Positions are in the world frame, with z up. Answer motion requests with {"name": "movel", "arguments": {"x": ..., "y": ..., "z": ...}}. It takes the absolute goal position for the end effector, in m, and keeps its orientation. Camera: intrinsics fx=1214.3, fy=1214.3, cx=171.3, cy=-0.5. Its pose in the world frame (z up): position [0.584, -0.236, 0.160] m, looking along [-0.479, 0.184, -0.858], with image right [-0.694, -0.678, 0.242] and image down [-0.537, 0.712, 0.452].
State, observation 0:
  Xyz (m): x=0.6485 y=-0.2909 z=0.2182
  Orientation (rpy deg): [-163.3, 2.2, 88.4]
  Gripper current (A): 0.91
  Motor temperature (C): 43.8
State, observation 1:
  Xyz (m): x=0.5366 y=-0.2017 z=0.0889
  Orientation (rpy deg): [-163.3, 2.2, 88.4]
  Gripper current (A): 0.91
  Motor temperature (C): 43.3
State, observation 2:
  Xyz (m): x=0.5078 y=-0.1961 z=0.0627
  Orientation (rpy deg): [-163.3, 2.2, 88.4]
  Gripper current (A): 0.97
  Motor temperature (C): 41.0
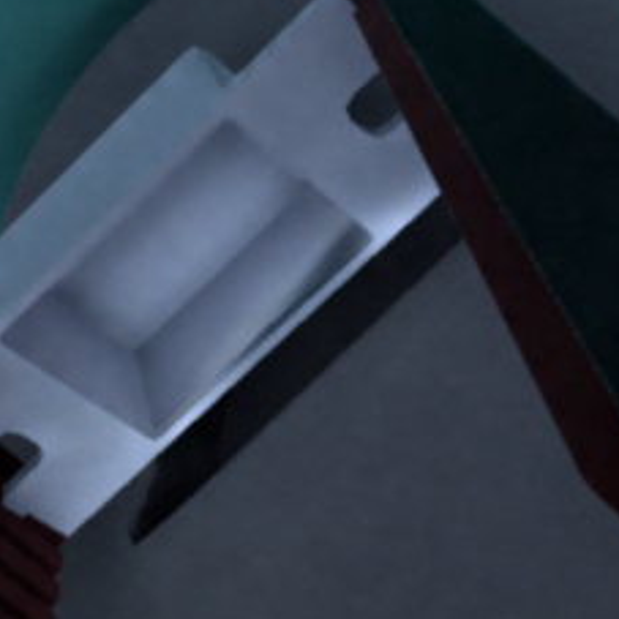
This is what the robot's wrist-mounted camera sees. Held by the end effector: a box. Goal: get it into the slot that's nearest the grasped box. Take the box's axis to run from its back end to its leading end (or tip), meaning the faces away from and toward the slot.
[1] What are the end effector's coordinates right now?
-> x=0.5078 y=-0.1961 z=0.0627
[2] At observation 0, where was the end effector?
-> x=0.6485 y=-0.2909 z=0.2182
